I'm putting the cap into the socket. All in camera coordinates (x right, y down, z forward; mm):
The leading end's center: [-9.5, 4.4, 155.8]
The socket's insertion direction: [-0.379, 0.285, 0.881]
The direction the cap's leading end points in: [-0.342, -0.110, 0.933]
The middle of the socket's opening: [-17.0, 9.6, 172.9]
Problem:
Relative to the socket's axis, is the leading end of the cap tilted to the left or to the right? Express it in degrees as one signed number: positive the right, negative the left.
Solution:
0

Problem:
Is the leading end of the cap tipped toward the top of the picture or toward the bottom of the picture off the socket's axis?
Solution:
up

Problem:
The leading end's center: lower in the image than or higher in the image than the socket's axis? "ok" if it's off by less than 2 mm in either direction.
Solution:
ok
